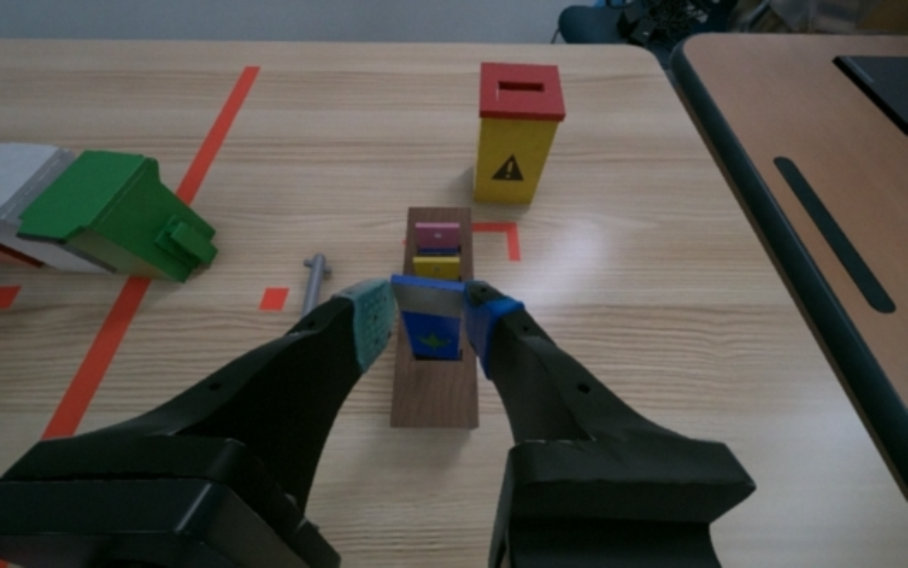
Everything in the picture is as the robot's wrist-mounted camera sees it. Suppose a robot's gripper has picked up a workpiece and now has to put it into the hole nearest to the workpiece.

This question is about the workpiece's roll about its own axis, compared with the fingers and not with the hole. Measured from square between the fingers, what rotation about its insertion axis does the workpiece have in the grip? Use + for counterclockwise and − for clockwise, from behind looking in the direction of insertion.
-8.2°
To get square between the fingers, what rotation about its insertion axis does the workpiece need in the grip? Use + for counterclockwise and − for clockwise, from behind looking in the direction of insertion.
8.2°
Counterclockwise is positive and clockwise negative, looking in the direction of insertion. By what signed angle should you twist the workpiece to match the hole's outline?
+8.2°
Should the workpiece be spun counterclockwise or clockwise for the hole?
Counterclockwise
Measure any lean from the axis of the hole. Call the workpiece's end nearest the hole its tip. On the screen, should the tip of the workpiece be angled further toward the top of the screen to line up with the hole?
Yes
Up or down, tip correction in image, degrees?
Up 4.6°
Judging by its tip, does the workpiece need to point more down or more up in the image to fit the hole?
up
